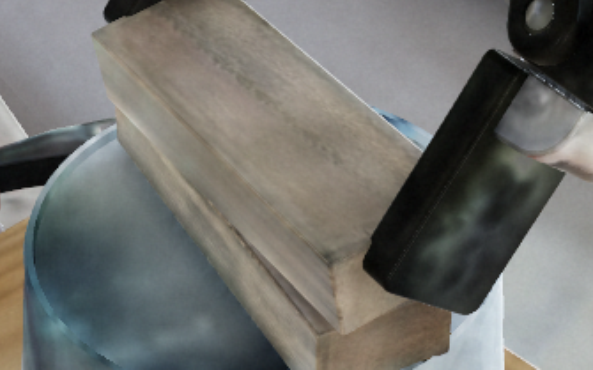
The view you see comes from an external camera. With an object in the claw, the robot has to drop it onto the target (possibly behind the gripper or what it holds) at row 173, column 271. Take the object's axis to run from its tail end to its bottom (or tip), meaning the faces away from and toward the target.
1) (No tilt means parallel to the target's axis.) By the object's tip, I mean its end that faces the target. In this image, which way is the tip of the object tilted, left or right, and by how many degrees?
Right, 9 degrees

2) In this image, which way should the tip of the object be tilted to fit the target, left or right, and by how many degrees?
Left, 9 degrees

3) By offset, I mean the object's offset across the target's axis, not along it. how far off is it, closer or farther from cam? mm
closer, 7 mm

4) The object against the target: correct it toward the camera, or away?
away

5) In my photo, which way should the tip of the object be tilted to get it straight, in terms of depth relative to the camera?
Toward the camera

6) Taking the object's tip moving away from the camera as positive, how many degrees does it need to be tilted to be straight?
-2°

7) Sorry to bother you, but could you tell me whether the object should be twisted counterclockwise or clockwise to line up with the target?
Clockwise

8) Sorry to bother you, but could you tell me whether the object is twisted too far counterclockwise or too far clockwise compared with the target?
Counterclockwise

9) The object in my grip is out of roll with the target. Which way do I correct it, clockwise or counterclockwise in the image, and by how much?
Clockwise, by 4°.

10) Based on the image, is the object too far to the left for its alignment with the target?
No
